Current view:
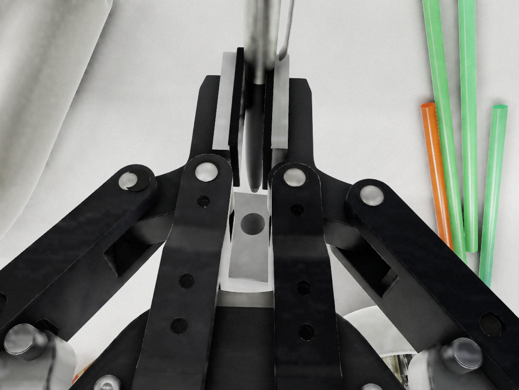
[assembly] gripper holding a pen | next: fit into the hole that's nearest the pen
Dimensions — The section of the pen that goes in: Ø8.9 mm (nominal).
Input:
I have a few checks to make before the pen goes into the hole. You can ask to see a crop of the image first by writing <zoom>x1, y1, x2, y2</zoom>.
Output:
<zoom>200, 140, 310, 250</zoom>
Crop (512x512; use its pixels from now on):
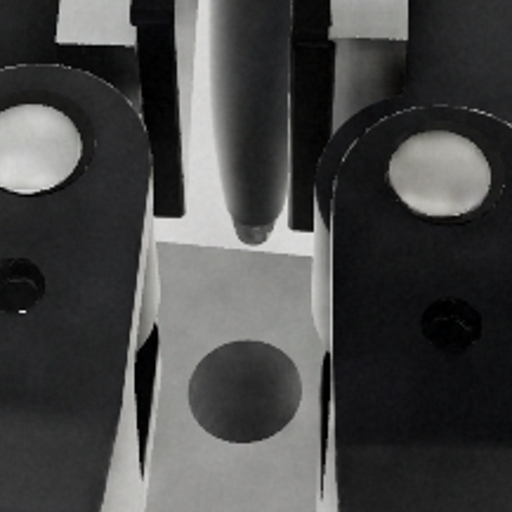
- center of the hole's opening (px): [244, 391]
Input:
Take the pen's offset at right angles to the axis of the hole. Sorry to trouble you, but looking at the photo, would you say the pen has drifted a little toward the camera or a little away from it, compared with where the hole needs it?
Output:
away
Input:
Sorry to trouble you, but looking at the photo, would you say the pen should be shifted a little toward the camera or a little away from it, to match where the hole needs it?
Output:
toward
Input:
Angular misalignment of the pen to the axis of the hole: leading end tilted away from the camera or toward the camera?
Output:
away
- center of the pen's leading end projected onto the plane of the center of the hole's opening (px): [270, 337]
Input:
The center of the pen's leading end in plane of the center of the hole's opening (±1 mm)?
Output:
no
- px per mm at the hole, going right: 9.4
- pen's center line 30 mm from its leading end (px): [259, 71]
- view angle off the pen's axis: 27°
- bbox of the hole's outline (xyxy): [187, 340, 302, 443]
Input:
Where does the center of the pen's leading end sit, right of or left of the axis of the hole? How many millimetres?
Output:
right, 3.6 mm
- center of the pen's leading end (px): [253, 232]
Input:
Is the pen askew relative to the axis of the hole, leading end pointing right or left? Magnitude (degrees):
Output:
left, 5°
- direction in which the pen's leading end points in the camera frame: [-0.03, 0.45, 0.89]
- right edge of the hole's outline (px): [301, 381]
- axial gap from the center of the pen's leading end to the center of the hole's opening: 22.0 mm
